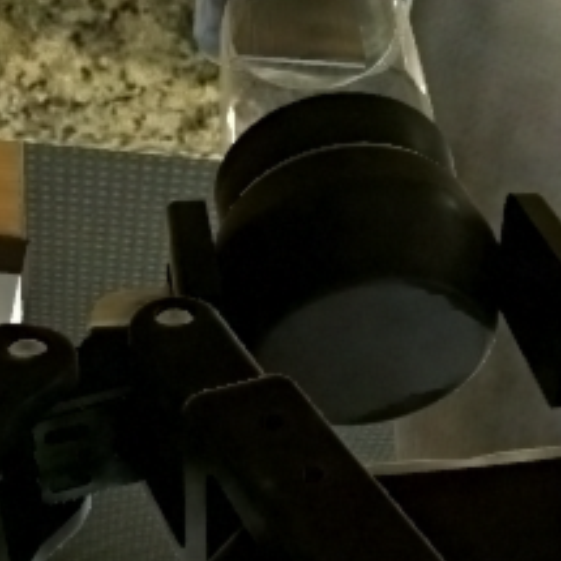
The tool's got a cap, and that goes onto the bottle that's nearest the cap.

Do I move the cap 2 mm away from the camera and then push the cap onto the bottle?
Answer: Not yet. That move goes the wrong way. Swing the cap's tail end 4° left, pivoting on its leading end. Shift the cap 2 mm toward the camera. Then slide it straight on.
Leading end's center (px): (334, 187)
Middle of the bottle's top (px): (328, 142)
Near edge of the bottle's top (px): (318, 57)
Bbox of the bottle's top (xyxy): [224, 57, 432, 214]
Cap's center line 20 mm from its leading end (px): (350, 262)
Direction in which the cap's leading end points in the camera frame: [-0.04, -0.63, 0.77]
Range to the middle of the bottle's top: 19.6 cm
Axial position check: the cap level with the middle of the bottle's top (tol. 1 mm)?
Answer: No
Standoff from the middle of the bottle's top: 11 mm
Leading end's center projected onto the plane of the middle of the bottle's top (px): (330, 149)
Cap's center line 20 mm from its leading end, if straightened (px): (343, 264)
